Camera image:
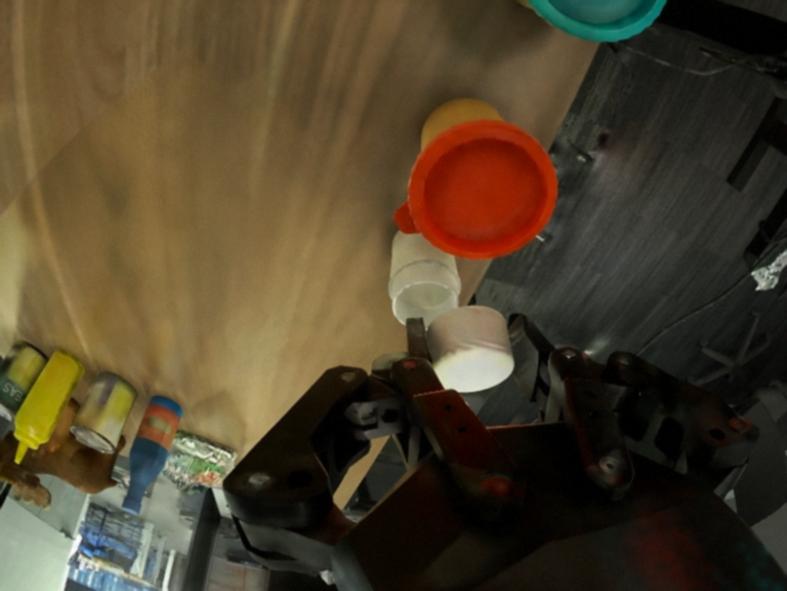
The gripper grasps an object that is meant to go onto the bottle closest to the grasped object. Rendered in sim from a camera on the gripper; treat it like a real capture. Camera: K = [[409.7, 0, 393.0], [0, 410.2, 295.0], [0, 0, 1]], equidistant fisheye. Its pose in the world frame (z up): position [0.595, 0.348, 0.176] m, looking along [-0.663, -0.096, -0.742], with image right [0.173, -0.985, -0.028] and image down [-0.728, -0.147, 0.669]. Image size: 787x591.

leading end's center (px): (466, 331)
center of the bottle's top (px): (425, 307)
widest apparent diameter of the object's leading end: 81 px
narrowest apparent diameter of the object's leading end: 47 px
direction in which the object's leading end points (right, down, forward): [-0.03, -0.76, 0.65]
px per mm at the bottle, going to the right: 2.3
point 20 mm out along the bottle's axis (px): (427, 341)
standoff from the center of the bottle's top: 17.7 mm
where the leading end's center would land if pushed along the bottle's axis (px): (462, 301)
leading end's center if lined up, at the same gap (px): (427, 337)
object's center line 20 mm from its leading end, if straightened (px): (471, 370)
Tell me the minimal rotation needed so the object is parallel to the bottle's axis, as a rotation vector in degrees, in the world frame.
[-5, 6, 0]
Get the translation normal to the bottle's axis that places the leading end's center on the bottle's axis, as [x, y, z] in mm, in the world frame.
[-6.5, 14.8, 0.0]
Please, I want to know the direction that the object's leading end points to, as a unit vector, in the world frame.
[0.11, 0.08, -0.99]
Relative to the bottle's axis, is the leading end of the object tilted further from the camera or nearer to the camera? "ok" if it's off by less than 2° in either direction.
nearer
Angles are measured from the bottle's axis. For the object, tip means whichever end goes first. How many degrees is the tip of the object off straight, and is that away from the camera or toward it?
8°, toward the camera
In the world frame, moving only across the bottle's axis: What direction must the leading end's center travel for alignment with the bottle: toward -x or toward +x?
-x
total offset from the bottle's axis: 16.2 mm
